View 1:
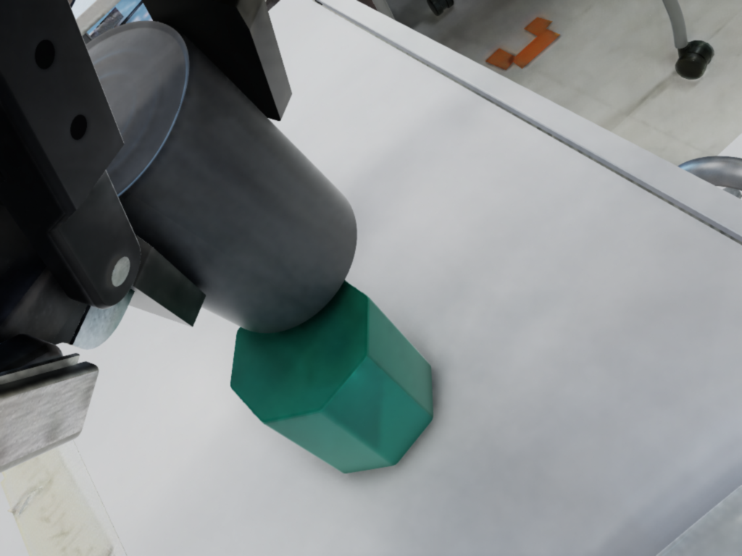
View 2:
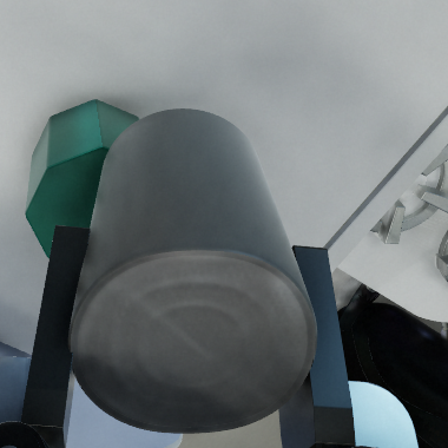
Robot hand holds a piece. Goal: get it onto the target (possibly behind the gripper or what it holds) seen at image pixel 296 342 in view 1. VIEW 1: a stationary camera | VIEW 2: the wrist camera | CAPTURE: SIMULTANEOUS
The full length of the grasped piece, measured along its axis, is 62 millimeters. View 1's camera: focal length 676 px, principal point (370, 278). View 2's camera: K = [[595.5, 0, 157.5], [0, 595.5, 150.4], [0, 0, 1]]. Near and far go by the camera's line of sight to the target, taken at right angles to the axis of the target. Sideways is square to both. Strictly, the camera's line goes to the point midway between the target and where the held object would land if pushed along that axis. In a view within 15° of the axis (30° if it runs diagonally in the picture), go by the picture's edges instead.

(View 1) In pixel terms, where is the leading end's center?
(284, 254)
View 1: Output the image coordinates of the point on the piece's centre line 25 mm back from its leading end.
(223, 210)
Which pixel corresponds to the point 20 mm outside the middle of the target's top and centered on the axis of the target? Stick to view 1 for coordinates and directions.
(248, 301)
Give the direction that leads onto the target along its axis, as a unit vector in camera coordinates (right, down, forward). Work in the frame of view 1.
[0.44, 0.51, 0.74]
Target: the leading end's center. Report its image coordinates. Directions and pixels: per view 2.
(181, 181)
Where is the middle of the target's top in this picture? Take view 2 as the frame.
(100, 214)
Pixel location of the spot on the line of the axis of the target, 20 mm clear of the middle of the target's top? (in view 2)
(104, 254)
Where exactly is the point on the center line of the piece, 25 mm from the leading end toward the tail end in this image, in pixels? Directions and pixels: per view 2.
(184, 233)
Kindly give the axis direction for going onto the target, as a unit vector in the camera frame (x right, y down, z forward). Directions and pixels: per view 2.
[-0.14, -0.40, 0.91]
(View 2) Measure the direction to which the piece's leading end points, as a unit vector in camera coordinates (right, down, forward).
[0.00, -0.43, 0.90]
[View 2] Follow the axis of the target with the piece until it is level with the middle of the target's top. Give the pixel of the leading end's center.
(178, 174)
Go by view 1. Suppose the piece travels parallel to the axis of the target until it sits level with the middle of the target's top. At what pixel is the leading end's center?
(293, 262)
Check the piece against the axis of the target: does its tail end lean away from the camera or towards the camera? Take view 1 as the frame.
towards
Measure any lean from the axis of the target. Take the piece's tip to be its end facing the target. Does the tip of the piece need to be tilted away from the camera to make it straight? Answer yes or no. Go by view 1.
no
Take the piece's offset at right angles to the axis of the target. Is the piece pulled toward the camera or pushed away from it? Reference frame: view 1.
pushed
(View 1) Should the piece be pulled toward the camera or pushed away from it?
pulled
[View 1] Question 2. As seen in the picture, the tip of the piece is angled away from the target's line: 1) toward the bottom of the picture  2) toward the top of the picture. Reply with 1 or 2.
2
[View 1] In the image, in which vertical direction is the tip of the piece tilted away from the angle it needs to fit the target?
Up
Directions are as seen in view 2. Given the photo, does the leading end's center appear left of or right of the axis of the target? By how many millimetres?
23.6 mm right
